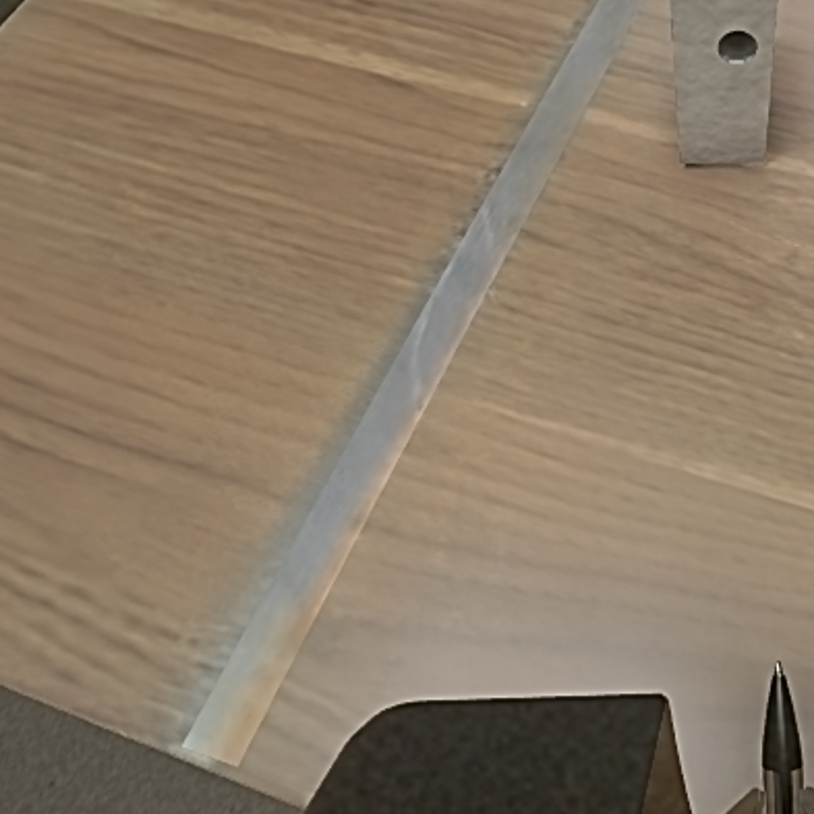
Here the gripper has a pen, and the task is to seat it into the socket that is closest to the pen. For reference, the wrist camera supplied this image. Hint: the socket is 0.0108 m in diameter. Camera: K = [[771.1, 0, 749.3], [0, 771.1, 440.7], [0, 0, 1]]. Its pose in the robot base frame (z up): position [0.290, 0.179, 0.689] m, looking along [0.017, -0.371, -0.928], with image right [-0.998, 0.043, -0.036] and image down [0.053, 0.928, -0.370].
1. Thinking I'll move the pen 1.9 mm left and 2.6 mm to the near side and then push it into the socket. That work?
Not yet. Tilt the pen's back end 16 degrees to the near side, pivoting on its leading end. Then make that move, and push it straight in.
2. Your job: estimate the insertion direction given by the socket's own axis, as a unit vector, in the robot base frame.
[0.00, -1.00, 0.00]
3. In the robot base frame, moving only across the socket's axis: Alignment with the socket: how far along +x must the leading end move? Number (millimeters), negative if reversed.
1.9
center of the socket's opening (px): [737, 47]
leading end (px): [778, 660]
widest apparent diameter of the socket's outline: 40 px
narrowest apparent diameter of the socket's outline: 34 px
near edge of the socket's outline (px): [736, 30]
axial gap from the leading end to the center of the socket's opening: 161.1 mm
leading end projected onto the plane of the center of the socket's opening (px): [744, 55]
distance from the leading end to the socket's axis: 3.2 mm
